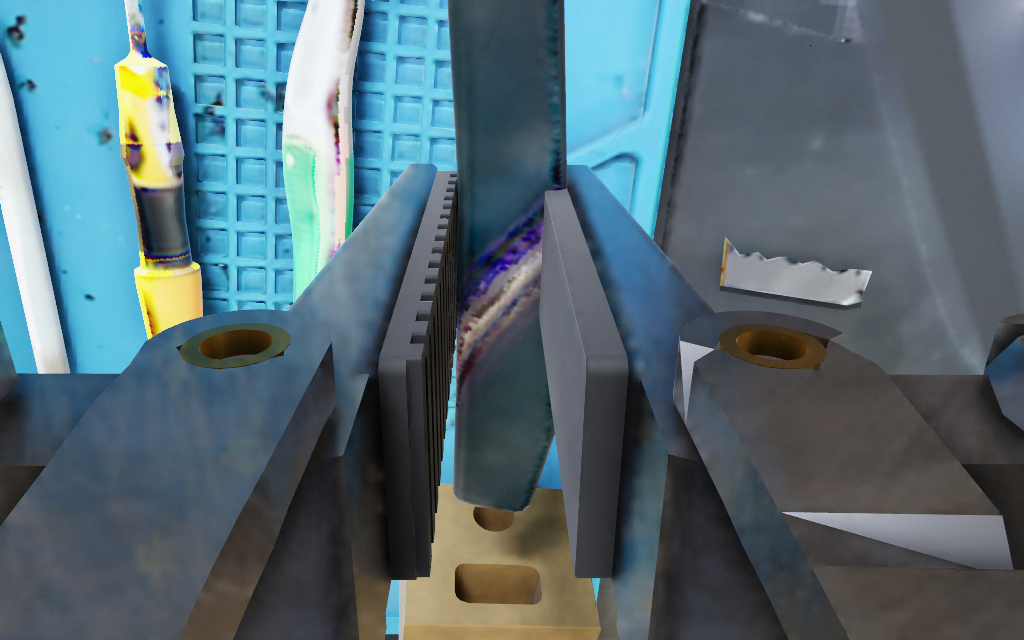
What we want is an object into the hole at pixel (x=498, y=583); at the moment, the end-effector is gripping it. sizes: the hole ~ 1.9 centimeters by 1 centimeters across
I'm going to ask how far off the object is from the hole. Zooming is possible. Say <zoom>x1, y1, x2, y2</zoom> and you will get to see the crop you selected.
<zoom>190, 30, 800, 640</zoom>
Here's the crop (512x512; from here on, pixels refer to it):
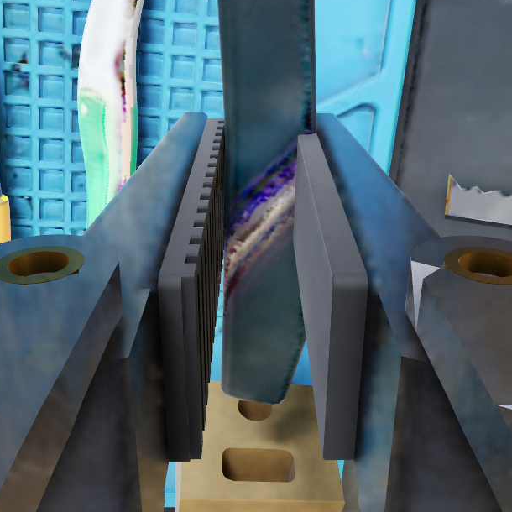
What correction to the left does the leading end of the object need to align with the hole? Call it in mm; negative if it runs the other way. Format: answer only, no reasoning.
-2.9
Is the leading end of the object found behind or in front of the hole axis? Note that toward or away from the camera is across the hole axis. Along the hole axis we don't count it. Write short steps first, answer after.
Leading end at (260,393), hole at (258,464)
Gap along the axis ≈ 33.3 mm
Pushed straight in, it lands at (243,482)
Its miss has a component of 20.4 px toward the viewer
Scale that way ≈ 3.39 px/mm
Offset = 20.4 / 3.39 = 6.0 mm
Answer: In front
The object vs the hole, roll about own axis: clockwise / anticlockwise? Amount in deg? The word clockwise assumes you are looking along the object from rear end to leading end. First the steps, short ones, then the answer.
Across its leading end, its midline runs from (236,393) to (285,394)
Matched to the hole, that would run from (236,395) to (285,392)
So it's rolled about 5° clockwise
Answer: Clockwise, 5 degrees
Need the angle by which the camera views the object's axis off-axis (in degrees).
42 degrees
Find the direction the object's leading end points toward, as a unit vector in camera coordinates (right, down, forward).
[-0.01, 0.82, 0.58]
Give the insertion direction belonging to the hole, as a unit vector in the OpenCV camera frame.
[-0.14, 0.80, 0.58]
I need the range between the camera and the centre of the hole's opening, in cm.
17.6 cm
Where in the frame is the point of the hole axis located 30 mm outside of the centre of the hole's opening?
(275,386)
